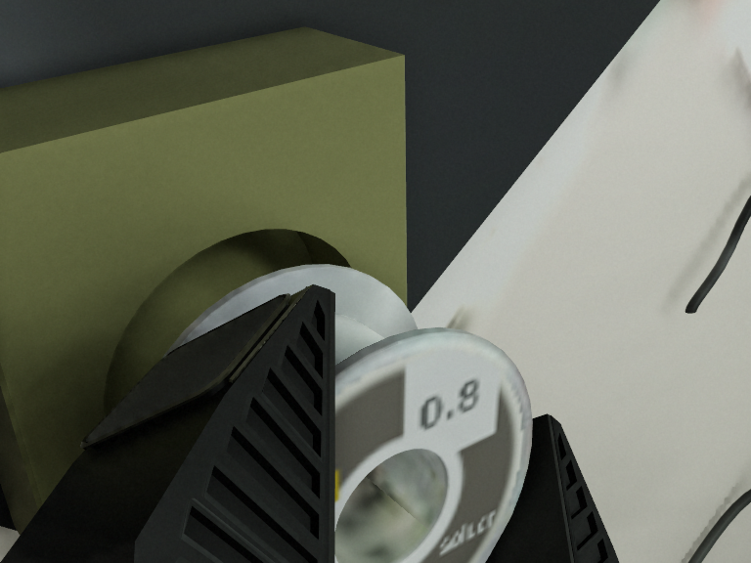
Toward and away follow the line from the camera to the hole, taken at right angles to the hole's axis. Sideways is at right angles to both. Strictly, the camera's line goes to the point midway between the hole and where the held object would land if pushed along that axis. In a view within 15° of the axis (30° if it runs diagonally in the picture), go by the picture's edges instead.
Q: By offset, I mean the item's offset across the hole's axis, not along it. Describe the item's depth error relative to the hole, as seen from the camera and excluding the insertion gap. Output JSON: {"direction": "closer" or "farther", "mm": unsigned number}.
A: {"direction": "closer", "mm": 6}

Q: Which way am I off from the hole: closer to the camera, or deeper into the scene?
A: Closer to the camera.

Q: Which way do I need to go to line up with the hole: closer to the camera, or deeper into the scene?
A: Deeper into the scene.

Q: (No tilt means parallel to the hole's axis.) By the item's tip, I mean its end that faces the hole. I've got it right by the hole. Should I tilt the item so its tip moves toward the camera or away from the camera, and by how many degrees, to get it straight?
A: Tip toward the camera, 3°
